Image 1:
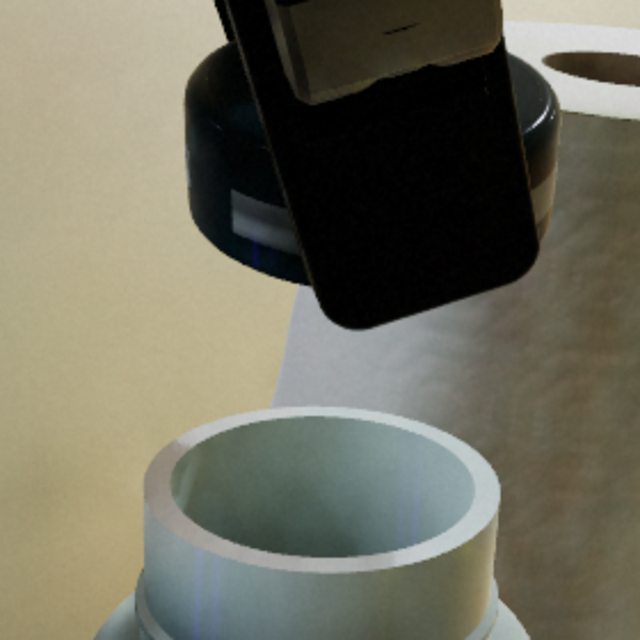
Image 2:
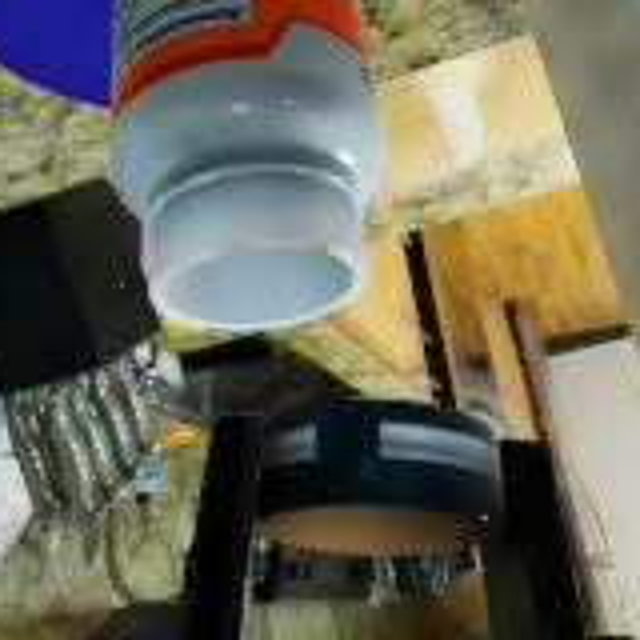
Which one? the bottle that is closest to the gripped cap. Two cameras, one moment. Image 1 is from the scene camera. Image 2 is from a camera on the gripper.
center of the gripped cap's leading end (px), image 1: (372, 203)
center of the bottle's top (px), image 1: (325, 479)
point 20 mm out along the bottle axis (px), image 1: (333, 297)
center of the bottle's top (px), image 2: (262, 289)
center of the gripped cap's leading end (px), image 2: (376, 438)
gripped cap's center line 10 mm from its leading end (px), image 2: (375, 505)
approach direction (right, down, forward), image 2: [-0.14, -0.84, 0.53]
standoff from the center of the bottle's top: 24.4 mm
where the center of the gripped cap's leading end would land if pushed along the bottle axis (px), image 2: (356, 298)
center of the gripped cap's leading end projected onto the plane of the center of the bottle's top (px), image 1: (361, 407)

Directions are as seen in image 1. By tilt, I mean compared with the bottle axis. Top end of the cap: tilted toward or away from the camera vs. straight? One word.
toward

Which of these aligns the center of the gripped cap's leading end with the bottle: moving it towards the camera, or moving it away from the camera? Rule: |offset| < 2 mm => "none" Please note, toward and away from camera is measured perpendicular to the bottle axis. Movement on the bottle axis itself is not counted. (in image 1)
towards

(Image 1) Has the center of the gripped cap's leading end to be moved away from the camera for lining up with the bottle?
no

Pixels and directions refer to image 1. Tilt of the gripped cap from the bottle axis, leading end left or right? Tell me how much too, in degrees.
right, 1.2°

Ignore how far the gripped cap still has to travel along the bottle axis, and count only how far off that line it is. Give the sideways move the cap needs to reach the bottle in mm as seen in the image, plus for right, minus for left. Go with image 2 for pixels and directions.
-15.8 mm
